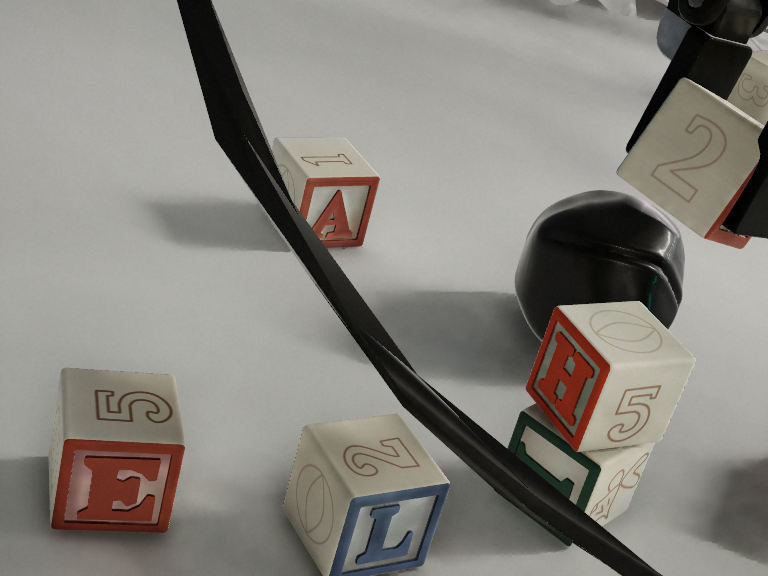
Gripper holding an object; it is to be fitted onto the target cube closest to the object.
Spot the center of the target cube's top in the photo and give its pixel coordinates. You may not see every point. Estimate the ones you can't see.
(626, 331)
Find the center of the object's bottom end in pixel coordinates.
(678, 212)
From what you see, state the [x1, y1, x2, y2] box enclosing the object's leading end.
[612, 172, 742, 251]
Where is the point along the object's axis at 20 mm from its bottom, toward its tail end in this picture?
(723, 149)
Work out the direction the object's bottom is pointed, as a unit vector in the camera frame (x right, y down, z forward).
[-0.52, 0.81, 0.26]
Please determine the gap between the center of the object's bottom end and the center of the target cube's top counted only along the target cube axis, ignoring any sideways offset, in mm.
39.5 mm
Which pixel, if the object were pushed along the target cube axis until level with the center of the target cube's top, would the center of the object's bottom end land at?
(630, 335)
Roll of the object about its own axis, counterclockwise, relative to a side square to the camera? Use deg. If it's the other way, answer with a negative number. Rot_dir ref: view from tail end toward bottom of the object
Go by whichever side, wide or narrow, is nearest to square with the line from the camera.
-21
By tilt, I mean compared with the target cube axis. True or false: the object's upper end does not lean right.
false
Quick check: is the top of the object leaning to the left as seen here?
No.
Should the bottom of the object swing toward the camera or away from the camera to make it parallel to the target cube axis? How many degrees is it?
Away, 17°
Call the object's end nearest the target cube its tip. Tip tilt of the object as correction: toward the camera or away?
As correction, the tip should be tilted 17° away from the camera.
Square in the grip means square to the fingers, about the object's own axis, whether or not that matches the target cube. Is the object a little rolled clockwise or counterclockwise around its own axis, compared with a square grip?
Counterclockwise
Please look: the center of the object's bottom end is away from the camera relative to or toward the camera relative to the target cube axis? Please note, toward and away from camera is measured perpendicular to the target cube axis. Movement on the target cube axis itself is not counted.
Toward
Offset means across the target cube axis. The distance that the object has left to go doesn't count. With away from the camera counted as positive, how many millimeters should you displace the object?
1.2 mm
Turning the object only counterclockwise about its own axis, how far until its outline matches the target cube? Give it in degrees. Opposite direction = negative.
-20
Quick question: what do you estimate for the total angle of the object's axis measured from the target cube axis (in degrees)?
22°
